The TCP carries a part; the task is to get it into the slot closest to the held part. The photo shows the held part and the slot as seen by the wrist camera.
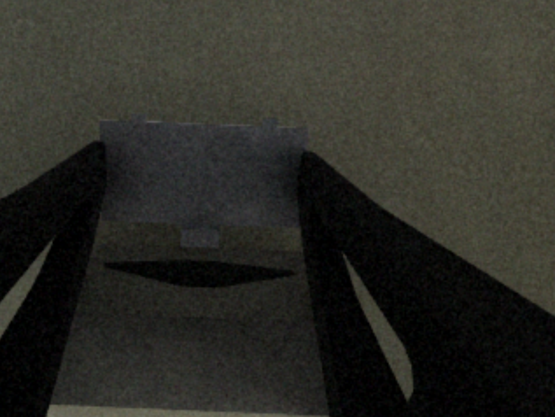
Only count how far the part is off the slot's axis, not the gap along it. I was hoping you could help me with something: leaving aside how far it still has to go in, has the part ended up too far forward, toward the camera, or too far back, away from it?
forward
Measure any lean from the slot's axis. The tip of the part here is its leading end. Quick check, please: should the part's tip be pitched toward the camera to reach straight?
No
